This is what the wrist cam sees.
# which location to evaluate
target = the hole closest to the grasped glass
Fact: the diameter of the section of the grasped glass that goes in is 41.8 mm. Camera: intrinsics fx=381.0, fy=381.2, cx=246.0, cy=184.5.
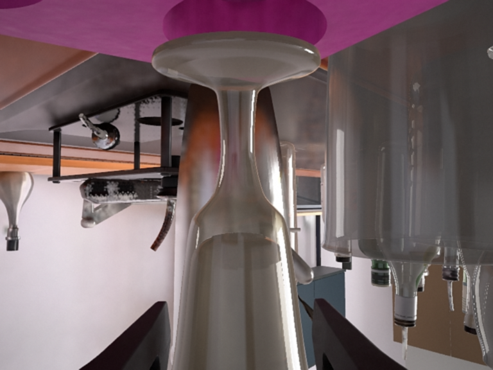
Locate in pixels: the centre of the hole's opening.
(244, 33)

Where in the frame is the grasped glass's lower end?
(236, 59)

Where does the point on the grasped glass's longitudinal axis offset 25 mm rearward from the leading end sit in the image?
(237, 158)

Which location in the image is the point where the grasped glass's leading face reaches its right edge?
(319, 58)

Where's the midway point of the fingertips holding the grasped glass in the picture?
(241, 316)

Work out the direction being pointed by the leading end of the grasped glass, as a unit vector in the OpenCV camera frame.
[-0.01, -1.00, -0.06]

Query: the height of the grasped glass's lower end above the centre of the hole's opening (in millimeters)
8.7

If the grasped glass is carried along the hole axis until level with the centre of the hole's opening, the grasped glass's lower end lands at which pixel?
(236, 25)

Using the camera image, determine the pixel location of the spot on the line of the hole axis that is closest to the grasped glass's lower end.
(244, 65)

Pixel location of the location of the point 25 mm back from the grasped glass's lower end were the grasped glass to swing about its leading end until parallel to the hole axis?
(237, 158)

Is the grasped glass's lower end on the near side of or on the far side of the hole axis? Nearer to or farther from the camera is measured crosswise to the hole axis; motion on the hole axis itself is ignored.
Near side

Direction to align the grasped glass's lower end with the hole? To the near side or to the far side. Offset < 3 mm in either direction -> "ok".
Far side

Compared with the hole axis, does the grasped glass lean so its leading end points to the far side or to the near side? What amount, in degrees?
5.8° to the near side

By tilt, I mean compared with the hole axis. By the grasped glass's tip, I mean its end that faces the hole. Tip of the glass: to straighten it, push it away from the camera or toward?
Away

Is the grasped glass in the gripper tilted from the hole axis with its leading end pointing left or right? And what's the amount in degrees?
0.3° left
